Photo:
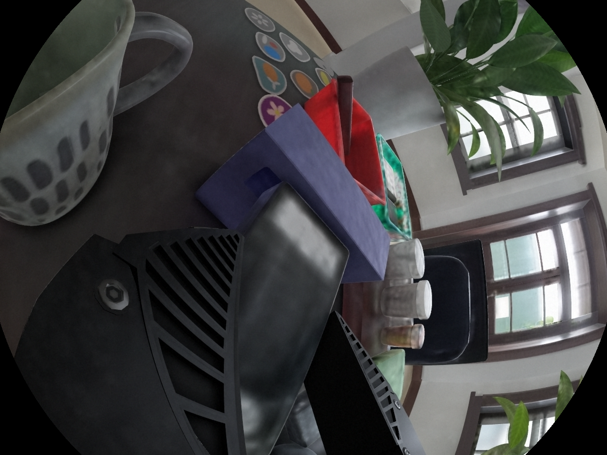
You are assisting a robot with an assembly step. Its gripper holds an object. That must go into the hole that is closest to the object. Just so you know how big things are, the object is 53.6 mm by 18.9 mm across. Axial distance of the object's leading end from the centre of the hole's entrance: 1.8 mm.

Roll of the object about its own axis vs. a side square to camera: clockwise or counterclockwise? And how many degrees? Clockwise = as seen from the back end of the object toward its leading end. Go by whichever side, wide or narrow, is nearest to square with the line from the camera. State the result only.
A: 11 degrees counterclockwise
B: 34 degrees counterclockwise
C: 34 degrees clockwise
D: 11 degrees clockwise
C
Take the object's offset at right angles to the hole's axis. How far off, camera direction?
3.4 mm too close to the camera.
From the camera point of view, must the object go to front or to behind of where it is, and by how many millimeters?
To behind, 3.4 mm
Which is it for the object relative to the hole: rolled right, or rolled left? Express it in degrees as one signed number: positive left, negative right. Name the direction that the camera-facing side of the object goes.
1
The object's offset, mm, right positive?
9.5 mm
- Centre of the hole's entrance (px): (293, 214)
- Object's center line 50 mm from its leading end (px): (266, 309)
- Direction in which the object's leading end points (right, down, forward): [0.36, -0.71, 0.60]
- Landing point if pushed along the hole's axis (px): (311, 219)
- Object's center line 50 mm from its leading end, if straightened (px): (266, 310)
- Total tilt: 1 degree
